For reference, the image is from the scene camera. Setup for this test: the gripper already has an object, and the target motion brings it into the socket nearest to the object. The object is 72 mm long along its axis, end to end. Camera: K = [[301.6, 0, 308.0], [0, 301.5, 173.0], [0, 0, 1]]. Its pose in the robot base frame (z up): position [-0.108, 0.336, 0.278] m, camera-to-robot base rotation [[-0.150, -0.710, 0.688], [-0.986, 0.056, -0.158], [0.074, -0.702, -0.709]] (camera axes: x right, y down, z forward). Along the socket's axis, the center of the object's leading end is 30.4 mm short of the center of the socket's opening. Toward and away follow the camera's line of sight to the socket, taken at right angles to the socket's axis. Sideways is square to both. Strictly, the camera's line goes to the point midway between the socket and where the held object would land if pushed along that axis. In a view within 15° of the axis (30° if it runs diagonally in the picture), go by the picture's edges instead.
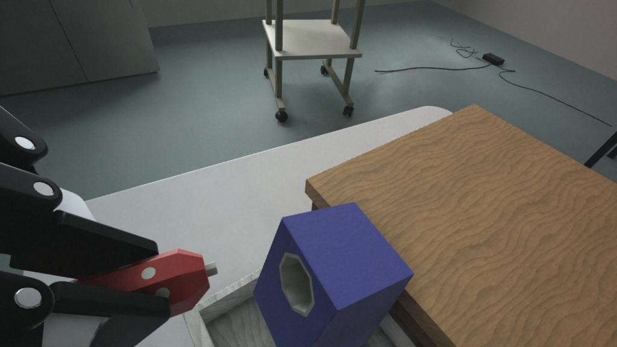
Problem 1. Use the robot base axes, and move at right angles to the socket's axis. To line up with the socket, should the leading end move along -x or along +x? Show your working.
Move down in the image ≈ 16.0 mm, along [-0.88, -0.20, -0.44]
Move farther from the camera ≈ -3.2 mm, along [0.33, 0.40, -0.86]
x: 16.0 × -0.88 + -3.2 × 0.33 = -15.1 mm
Final answer: -x
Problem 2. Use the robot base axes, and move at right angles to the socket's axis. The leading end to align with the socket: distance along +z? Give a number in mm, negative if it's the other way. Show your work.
Move down in the image ≈ 16.0 mm, along [-0.88, -0.20, -0.44]
Move farther from the camera ≈ -3.2 mm, along [0.33, 0.40, -0.86]
z: 16.0 × -0.44 + -3.2 × -0.86 = -4.3 mm
Final answer: -4.3
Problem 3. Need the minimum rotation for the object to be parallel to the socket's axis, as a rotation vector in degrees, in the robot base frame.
[14, 4, 5]
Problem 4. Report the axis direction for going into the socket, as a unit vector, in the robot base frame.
[0.35, -0.90, -0.28]
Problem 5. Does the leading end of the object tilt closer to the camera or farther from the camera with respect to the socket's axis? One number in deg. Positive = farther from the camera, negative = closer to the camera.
-16
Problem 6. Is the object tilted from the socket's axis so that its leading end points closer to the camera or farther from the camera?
closer
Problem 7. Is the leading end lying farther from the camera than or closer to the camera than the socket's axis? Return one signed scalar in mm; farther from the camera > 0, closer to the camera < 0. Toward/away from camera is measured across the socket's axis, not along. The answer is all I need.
3.2
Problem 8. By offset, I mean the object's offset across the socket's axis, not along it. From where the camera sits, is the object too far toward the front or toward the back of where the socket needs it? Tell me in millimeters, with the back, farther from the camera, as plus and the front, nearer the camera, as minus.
+3.2 mm
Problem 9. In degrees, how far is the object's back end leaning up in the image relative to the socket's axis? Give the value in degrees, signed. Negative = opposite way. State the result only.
-2
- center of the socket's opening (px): (295, 283)
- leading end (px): (216, 267)
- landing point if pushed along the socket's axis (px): (282, 248)
